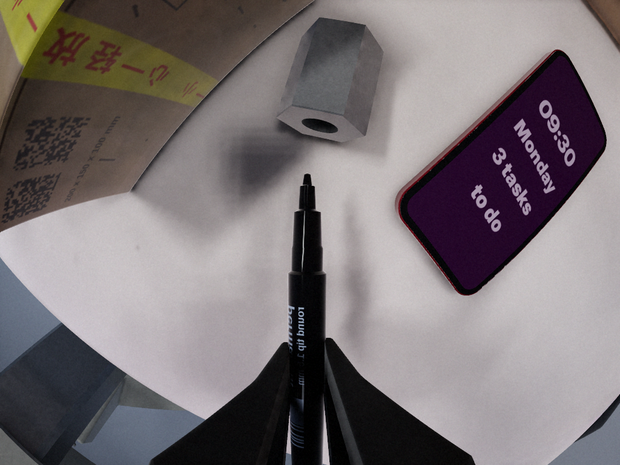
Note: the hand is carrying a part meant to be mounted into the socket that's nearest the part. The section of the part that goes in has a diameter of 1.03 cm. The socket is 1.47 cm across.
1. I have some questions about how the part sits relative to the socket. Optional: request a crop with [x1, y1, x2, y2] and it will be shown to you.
[190, 60, 410, 280]
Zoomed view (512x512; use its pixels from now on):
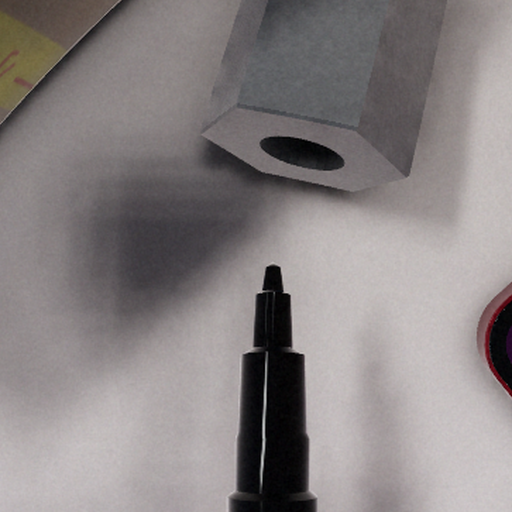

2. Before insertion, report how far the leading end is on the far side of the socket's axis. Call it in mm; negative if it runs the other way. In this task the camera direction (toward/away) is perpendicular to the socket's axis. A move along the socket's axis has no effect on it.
-4

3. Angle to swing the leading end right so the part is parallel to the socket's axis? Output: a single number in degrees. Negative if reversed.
14

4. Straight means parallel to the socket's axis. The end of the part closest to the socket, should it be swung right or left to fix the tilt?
It should be swung right.

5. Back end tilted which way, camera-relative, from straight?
Toward the camera.
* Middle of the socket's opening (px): [302, 154]
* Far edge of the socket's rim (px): [298, 166]
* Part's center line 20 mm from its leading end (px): [272, 387]
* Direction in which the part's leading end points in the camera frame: [0.00, -1.00, 0.03]
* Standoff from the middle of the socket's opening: 20 mm
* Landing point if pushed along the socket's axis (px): [303, 147]
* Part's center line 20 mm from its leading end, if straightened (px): [242, 383]
